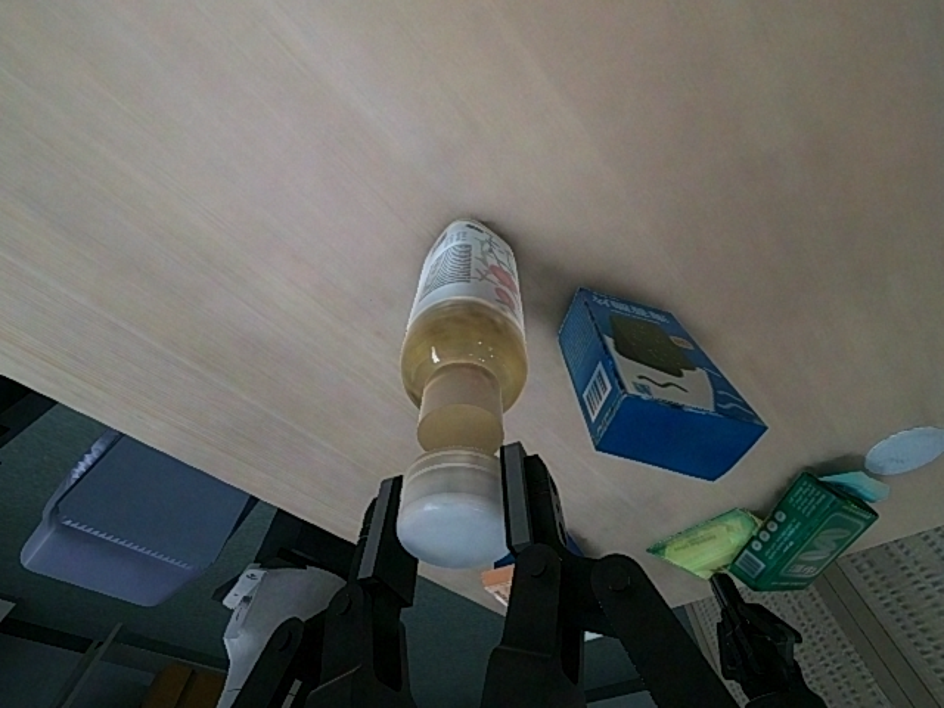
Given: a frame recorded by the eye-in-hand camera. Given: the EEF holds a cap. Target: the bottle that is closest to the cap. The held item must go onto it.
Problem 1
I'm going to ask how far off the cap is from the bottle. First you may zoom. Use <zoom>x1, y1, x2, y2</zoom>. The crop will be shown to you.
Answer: <zoom>380, 380, 580, 580</zoom>
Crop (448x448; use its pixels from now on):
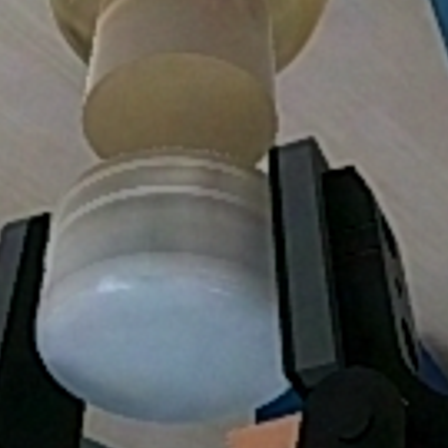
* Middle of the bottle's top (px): [179, 125]
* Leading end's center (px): [179, 235]
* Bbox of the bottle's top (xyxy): [81, 52, 278, 188]
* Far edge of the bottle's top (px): [176, 188]
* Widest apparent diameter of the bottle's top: 197 px
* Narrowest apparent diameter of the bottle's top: 135 px
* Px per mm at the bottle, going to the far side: 3.8
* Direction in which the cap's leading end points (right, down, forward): [0.03, -0.57, 0.82]
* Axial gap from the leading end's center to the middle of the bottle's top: 21 mm
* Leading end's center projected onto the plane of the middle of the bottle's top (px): [183, 133]
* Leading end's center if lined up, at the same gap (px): [174, 226]
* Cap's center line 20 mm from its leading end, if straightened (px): [173, 355]

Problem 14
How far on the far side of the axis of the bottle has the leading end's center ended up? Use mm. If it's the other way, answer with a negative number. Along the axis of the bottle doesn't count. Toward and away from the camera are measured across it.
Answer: 2

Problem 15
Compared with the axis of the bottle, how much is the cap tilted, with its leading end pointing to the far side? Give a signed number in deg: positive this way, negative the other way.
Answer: 1.4
